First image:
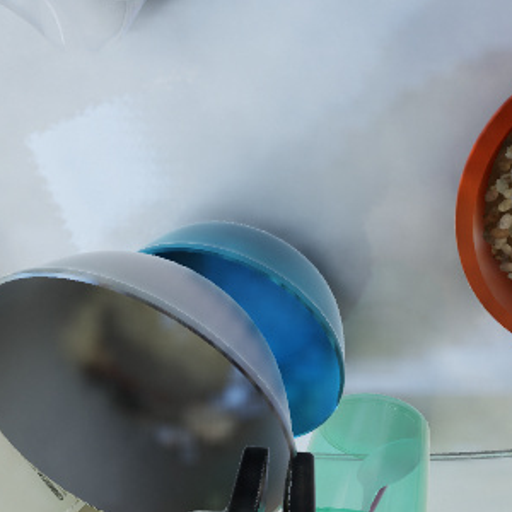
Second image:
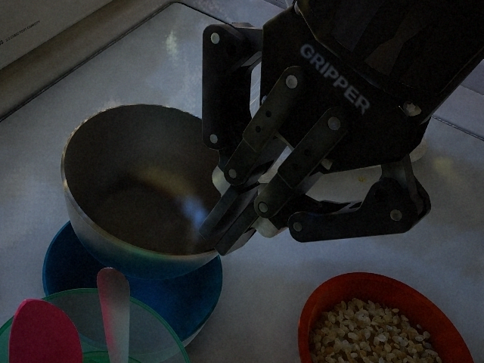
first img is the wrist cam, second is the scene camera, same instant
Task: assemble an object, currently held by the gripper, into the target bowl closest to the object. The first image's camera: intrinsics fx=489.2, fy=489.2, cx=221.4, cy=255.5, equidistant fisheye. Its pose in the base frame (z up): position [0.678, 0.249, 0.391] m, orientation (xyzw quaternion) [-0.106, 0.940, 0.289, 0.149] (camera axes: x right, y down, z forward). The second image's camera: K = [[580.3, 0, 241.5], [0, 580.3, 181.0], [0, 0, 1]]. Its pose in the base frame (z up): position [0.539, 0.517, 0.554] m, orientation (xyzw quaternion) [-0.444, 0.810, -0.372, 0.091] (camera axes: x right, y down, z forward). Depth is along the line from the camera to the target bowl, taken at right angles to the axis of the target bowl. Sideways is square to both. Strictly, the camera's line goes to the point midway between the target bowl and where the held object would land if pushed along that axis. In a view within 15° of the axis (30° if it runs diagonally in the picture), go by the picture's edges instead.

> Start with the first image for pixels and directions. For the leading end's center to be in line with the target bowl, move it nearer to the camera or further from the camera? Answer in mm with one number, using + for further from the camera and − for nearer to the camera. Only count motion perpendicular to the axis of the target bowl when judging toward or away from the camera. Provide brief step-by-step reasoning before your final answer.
The first image: leading end at [165, 341], target bowl at [212, 359]
The second image: leading end at [141, 228], target bowl at [135, 267]
Let g be the gap along the axis, d the offset away from the first image's camera, and s the offset to the right in the first image
s ≈ -20.3 mm
In the first image it looks 2.3 mm out along the axis: 0.75 g + 0.66 d + 0.04 s = 2.3
In the second image it looks 1.5 mm across the axis (right is positive): -0.96 d + 0.29 s = 1.5
Solving: g = 10.9 mm, d = -7.7 mm
Answer: 7.7
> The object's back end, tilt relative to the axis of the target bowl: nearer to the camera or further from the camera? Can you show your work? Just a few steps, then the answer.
Leading end at [165, 341]
50 mm back along its center line: [108, 430]
If it were straight, that would be at [102, 436]
The difference has a component of 7.2 px nearer to the camera
At about 1.38 px/mm, that's 7.2 / 1.38 = 5.2 mm
Its back end leans asin(5.2 / 50) = 6° that way, so its leading end points further from the camera
Answer: nearer
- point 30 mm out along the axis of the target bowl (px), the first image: [184, 411]
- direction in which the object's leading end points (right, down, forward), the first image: [0.28, -0.45, 0.85]
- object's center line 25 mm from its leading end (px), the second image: [148, 202]
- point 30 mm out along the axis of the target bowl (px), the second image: [138, 237]
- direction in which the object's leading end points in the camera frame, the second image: [-0.28, 0.68, 0.68]
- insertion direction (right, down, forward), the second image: [-0.18, 0.68, 0.71]
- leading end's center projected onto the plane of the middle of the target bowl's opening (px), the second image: [140, 239]
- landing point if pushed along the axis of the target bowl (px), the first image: [176, 324]
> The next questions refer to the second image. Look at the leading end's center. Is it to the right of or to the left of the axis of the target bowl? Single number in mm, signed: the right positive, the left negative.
1.5
